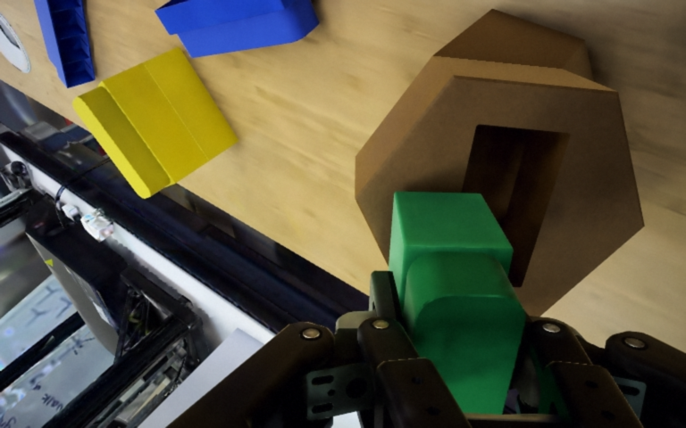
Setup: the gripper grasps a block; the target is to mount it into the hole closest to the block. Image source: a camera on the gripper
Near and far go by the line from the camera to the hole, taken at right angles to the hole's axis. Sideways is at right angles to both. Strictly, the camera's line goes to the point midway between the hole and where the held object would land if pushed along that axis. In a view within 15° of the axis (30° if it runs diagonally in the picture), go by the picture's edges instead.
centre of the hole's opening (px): (500, 212)
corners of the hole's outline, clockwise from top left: (476, 124), (571, 133), (521, 287), (441, 280)
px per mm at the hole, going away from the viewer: 2.3
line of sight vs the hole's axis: 31.0°
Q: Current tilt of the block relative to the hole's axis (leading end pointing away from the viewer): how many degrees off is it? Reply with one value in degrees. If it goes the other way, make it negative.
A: -0.7
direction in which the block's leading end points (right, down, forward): [0.02, -0.45, 0.89]
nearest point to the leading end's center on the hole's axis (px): (503, 216)
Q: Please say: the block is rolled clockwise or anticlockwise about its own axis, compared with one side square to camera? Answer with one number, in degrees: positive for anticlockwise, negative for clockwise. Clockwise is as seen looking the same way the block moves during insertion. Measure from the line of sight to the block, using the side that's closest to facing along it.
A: -17.8
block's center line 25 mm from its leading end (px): (439, 306)
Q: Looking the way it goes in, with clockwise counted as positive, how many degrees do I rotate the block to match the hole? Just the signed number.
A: +4.2
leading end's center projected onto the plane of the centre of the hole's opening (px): (428, 262)
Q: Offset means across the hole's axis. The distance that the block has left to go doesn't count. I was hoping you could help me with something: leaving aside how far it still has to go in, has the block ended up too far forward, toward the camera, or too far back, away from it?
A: back
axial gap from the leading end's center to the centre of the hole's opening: 2.8 mm
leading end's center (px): (428, 266)
